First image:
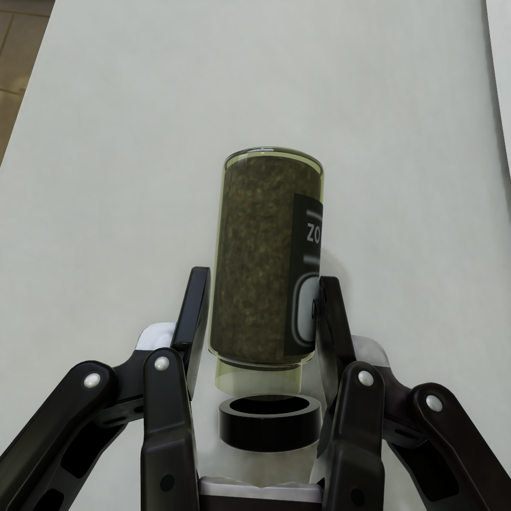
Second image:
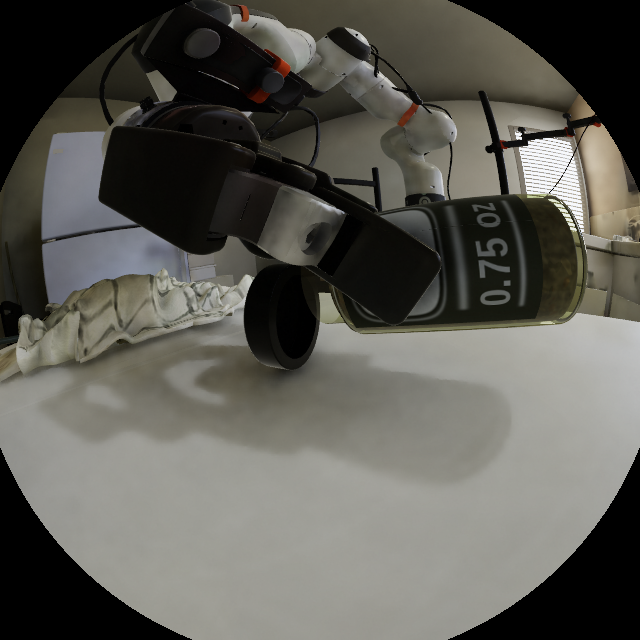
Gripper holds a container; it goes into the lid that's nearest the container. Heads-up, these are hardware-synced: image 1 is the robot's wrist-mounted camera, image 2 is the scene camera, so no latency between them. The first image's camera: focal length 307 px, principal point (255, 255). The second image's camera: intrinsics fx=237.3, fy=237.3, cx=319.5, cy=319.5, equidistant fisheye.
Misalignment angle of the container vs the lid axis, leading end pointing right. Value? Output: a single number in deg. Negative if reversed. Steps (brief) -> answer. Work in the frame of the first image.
Leading end at (257, 384)
50 mm back along its center line: (266, 260)
If it were straight, that would be at (253, 262)
The difference has a component of 13.0 px right
At about 2.33 px/mm, that's 13.0 / 2.33 = 5.6 mm
Its back end leans asin(5.6 / 50) = 6° that way, so its leading end points left
=> -6
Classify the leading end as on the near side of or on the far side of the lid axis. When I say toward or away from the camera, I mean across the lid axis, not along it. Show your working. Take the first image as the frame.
The first image: leading end at (257, 384), lid at (269, 403)
The second image: leading end at (325, 281), lid at (299, 316)
Let g be the gap along the axis, d the offset away from the first image's camera, and s the offset to the right in the first image
s ≈ -4.8 mm
In the first image it looks 7.0 mm out along the axis: 0.98 g + 0.22 d = 7.0
In the second image it looks -15.0 mm across the axis (down is positive): 0.97 d + 0.25 s = -15.0
Solving: g = 10.3 mm, d = -14.2 mm
=> near side
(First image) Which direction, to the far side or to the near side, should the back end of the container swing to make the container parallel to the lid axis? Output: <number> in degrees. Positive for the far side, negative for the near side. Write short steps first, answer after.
If it were straight, the container would be seen about 80° from end-on
It's seen about 72° from end-on
Its back end leans 80 - 72 = 8° to the near side, so its leading end points to the far side
=> +8
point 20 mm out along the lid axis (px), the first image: (267, 355)
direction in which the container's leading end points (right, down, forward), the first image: [-0.08, 0.99, -0.09]
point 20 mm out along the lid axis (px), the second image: (345, 319)
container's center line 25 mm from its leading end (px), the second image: (385, 272)
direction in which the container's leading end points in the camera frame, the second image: [-0.86, 0.05, 0.52]
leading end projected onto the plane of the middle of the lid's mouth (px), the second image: (302, 281)
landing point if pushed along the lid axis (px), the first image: (258, 412)
